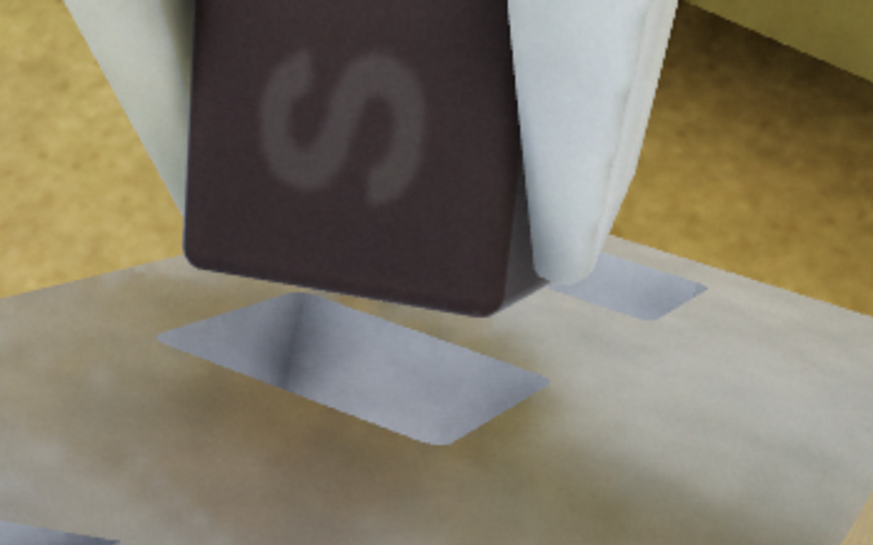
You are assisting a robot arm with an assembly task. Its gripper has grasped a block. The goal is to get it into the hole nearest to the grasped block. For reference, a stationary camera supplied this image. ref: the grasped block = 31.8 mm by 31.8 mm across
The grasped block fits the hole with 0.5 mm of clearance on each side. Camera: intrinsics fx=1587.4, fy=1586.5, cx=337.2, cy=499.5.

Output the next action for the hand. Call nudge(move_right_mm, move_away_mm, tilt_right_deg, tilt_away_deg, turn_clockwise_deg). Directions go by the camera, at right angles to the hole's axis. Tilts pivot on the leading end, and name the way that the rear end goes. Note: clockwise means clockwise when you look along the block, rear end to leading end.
nudge(-1.0, 5.5, 8, -3, 3)
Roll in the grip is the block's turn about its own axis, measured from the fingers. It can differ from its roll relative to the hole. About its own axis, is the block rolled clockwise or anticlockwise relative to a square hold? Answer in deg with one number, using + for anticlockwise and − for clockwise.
0
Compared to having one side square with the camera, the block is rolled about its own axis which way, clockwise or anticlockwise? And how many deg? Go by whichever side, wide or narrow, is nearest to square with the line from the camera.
Clockwise, 21°
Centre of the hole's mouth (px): (361, 360)
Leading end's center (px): (392, 271)
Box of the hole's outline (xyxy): [146, 289, 556, 449]
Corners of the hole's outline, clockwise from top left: (146, 337), (299, 289), (556, 380), (441, 449)
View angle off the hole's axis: 73°
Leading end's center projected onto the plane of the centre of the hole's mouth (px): (367, 377)
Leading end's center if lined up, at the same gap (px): (386, 256)
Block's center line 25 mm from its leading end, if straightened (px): (453, 13)
